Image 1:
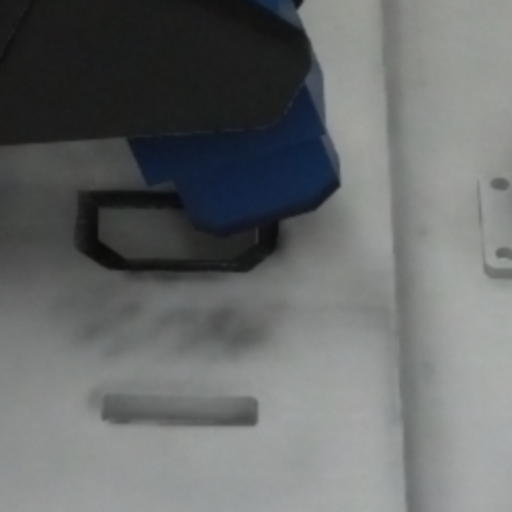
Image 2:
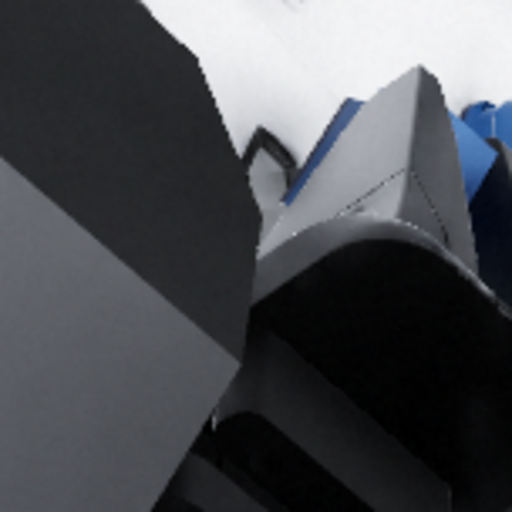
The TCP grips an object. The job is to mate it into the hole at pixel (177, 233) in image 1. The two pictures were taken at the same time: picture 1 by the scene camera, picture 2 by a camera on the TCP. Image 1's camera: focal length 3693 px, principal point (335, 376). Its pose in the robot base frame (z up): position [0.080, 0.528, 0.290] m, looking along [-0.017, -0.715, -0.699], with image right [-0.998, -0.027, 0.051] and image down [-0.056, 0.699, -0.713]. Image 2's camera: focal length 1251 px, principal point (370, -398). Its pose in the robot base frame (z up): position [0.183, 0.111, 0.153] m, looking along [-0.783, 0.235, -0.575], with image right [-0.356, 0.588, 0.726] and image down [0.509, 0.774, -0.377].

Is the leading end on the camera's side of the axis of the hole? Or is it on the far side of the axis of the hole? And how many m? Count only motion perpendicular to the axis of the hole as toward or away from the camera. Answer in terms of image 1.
0.003 m to the camera's side
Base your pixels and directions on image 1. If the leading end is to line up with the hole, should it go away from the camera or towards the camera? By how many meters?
0.003 m away
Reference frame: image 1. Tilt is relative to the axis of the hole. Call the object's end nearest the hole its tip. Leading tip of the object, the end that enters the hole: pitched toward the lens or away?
Toward the lens
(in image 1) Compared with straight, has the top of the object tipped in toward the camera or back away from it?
It has tipped 5 degrees back away from the camera.
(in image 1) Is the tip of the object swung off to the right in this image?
Yes.
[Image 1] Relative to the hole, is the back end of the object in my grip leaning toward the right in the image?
No
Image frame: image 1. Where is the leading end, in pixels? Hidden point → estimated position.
(267, 201)
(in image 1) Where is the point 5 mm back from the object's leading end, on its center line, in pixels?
(252, 167)
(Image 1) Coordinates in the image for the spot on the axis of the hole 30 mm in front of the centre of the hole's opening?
(183, 30)
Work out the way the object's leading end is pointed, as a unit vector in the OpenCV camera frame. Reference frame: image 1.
[0.32, 0.73, 0.60]
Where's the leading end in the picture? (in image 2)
(333, 165)
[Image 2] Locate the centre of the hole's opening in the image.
(257, 220)
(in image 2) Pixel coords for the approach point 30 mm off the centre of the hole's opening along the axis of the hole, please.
(411, 198)
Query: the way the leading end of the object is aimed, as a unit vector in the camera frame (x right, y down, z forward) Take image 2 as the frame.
[-0.50, 0.22, 0.84]
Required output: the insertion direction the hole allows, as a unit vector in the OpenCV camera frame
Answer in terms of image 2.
[-0.73, 0.38, 0.58]
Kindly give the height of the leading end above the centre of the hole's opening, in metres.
0.008
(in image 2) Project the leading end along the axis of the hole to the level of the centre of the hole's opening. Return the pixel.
(296, 171)
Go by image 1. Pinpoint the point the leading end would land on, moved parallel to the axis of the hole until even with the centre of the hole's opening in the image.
(264, 253)
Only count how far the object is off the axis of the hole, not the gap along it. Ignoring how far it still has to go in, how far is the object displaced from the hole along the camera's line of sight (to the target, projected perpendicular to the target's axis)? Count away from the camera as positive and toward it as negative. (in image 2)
+9 mm
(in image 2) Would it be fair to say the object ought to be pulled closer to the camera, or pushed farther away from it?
pulled
